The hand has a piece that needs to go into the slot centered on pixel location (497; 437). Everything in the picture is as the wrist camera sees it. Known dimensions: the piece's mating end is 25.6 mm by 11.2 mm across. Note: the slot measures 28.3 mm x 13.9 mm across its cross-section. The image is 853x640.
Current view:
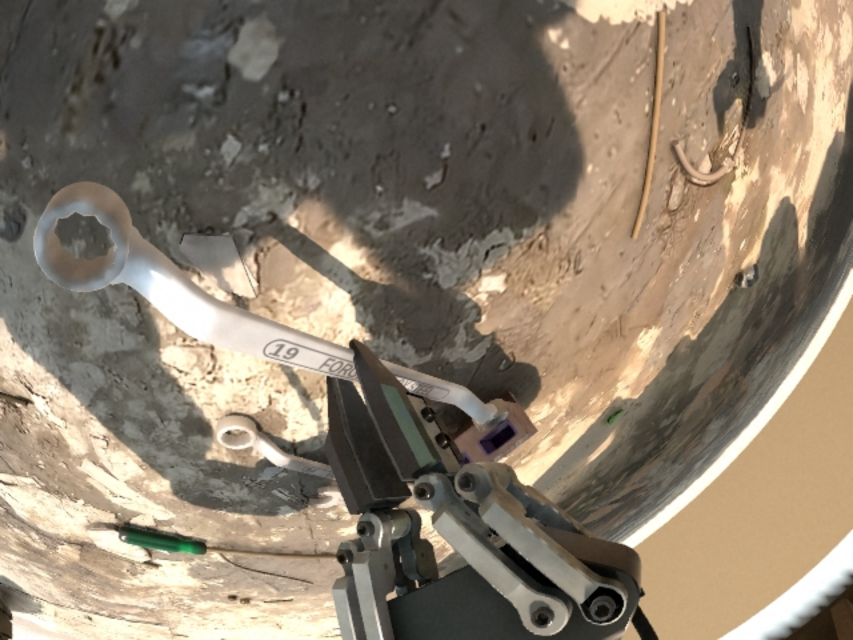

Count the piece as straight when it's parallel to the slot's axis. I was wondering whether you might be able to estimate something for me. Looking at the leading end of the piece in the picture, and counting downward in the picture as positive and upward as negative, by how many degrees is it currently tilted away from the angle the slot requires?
+3°

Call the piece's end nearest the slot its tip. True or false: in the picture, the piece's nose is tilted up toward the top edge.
False

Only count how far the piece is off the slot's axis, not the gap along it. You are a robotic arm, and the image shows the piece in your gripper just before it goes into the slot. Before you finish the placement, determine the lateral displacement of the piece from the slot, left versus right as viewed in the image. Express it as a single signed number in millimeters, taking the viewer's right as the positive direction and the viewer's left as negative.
+7.5 mm

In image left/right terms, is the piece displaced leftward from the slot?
No

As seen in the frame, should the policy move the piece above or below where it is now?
Below

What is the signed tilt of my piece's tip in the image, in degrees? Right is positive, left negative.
3°

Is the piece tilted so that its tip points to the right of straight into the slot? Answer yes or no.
yes

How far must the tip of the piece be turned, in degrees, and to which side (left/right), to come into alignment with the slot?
3 degrees, left
